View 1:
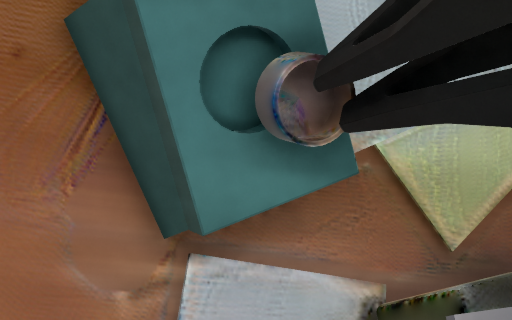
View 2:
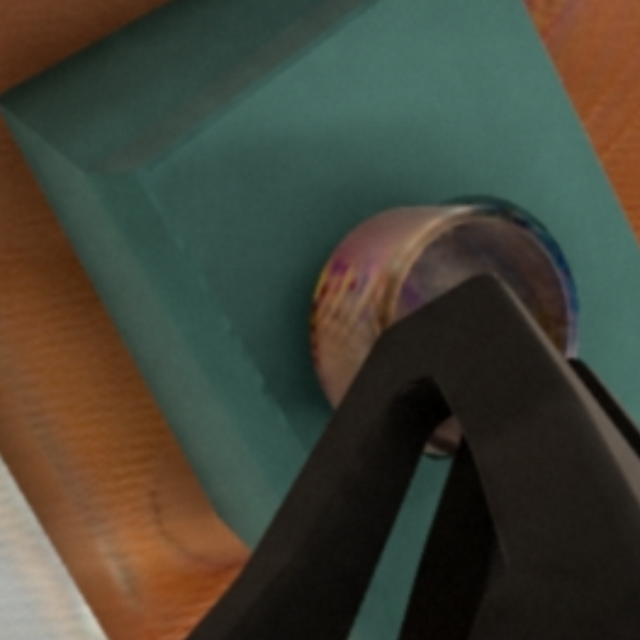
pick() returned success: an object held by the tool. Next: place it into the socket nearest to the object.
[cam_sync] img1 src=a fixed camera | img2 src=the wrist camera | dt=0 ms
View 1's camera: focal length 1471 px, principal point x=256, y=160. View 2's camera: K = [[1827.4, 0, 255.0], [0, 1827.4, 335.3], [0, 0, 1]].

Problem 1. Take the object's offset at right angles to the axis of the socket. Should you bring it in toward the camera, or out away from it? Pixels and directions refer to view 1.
In toward the camera
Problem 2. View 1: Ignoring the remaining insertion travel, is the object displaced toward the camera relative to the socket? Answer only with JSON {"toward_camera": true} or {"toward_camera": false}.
{"toward_camera": false}
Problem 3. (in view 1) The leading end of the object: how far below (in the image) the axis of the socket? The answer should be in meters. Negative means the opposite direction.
+0.0024
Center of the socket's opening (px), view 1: x=249, y=79
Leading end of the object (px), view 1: x=296, y=96
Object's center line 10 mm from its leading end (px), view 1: x=311, y=99
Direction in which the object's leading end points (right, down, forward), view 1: [-0.41, -0.13, 0.90]
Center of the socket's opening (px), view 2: x=476, y=331
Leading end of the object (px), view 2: x=411, y=327
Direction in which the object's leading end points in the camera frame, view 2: [-0.53, -0.05, 0.85]
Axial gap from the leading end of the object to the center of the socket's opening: 0.0055 m
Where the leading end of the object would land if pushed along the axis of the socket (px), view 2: x=382, y=324
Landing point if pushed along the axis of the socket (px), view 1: x=287, y=95
